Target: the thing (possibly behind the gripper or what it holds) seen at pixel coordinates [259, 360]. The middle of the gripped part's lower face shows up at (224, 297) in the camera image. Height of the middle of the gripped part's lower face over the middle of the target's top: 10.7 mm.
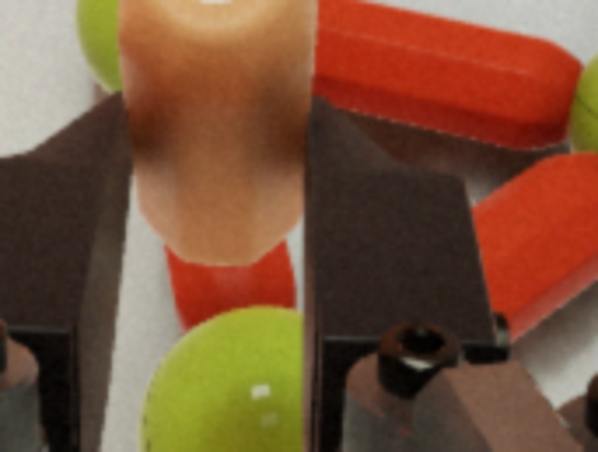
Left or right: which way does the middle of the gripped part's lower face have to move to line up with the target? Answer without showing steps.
Right

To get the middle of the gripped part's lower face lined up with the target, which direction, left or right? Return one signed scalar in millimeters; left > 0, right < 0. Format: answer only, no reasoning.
-4

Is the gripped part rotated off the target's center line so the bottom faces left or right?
Left

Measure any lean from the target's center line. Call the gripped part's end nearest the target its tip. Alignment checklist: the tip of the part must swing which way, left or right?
right

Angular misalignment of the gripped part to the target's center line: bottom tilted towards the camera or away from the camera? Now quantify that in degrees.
Away, 17°

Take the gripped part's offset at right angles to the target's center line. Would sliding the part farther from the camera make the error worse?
Yes

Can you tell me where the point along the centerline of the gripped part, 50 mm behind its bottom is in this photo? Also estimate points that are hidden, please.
(218, 115)

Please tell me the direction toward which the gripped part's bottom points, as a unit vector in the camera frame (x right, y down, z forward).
[0.04, 0.46, 0.89]

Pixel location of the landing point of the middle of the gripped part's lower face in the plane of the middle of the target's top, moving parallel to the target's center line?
(229, 348)

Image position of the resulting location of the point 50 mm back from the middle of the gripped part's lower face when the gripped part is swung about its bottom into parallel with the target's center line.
(195, 4)
